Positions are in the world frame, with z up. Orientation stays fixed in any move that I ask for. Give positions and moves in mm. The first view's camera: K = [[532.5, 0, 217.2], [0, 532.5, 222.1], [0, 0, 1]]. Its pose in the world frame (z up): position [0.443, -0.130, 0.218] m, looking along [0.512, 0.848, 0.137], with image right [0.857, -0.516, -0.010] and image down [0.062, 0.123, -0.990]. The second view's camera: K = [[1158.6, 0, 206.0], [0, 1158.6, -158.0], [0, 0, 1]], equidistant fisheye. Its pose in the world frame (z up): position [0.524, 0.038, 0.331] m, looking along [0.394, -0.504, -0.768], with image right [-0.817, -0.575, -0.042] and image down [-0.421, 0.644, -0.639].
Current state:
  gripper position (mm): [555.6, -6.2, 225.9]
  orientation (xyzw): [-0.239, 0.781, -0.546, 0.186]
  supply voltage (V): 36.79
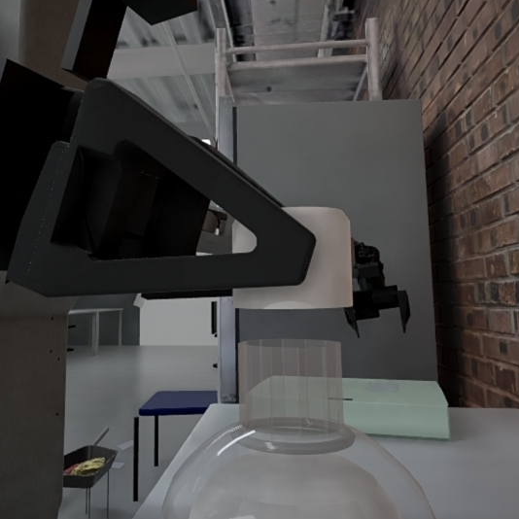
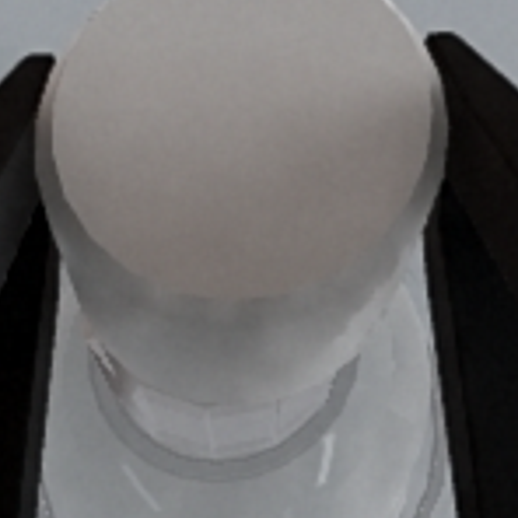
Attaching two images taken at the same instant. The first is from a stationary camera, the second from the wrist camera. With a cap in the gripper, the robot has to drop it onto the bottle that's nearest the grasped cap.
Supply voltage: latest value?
36.79 V
